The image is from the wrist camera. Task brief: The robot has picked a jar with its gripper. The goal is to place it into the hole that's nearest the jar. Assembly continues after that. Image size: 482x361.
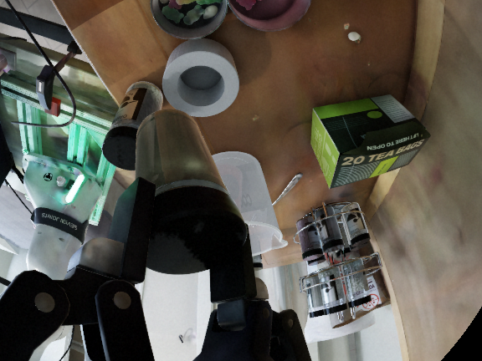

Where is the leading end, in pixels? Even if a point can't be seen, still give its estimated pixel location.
(168, 137)

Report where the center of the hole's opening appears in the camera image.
(200, 87)

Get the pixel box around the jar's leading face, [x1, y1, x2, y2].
[137, 108, 198, 162]

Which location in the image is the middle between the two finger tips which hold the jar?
(186, 209)

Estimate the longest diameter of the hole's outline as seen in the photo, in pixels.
48 px

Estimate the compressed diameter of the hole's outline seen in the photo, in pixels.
41 px

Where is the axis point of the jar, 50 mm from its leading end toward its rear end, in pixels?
(177, 184)

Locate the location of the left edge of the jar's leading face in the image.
(136, 137)

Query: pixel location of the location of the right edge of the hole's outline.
(224, 89)

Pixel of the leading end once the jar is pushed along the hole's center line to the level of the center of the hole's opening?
(176, 85)

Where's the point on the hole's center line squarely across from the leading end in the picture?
(200, 138)

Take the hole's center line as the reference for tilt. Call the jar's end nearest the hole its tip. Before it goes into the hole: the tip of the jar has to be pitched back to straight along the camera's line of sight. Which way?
Toward the lens

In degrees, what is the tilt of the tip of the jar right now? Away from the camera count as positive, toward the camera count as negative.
+16°

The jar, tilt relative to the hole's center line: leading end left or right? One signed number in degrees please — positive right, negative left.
-11

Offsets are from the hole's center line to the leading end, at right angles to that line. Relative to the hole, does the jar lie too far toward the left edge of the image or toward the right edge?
It lies too far toward the left edge.

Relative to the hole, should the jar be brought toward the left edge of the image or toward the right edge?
It should be brought toward the right edge.
